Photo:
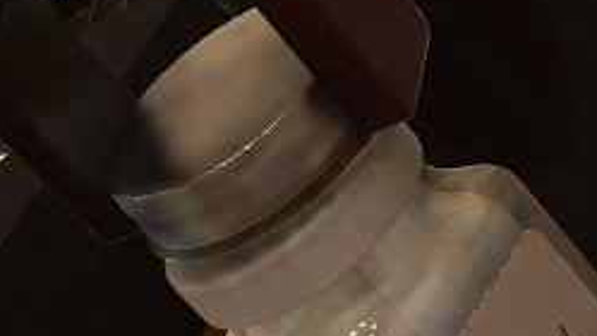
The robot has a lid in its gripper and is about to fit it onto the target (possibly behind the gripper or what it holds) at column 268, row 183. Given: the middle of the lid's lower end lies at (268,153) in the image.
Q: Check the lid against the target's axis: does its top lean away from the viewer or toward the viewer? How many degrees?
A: 4° toward
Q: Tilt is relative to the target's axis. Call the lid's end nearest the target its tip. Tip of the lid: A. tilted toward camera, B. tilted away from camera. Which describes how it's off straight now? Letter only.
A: B
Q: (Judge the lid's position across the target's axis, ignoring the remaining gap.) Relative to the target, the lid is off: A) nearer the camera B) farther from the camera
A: B
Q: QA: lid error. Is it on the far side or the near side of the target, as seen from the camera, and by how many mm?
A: Far side, 3 mm
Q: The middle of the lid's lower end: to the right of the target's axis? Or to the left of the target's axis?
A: right
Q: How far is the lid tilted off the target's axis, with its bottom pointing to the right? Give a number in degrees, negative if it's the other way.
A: -1
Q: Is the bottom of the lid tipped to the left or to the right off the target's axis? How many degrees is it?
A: 1° left
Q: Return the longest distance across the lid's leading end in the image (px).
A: 305
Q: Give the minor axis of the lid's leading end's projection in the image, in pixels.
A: 129
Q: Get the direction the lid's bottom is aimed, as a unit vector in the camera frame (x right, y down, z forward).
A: [0.63, 0.69, 0.36]
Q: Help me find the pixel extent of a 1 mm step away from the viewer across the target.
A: 2.6
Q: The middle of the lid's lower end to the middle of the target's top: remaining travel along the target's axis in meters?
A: 0.002 m
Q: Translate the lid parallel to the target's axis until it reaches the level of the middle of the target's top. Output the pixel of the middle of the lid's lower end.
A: (278,165)
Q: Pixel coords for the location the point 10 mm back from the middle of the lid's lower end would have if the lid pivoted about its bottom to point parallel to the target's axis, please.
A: (224,104)
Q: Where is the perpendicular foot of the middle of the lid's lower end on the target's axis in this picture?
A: (258,172)
